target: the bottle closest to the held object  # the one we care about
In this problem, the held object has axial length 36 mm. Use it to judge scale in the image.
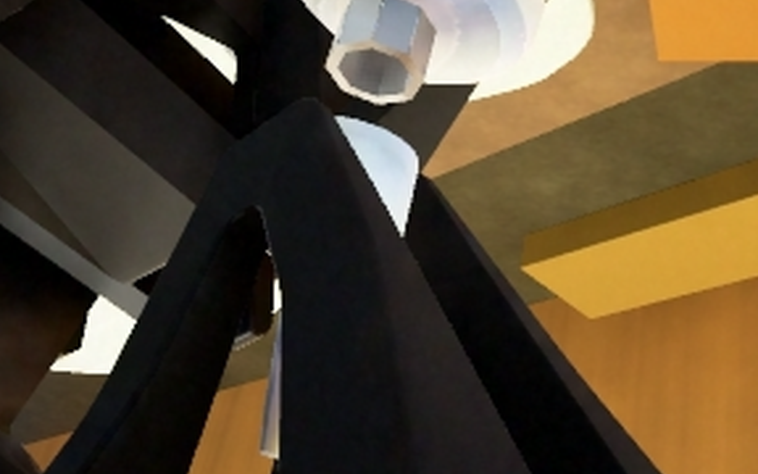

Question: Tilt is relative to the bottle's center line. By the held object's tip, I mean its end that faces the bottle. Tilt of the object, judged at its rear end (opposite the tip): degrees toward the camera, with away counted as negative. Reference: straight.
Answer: -7°
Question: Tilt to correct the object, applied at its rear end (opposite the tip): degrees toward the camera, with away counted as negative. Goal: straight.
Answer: 7°
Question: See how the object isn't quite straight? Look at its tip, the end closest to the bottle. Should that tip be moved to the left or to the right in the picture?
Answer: Right
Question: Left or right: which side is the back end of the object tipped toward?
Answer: Right
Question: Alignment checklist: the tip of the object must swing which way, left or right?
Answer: right
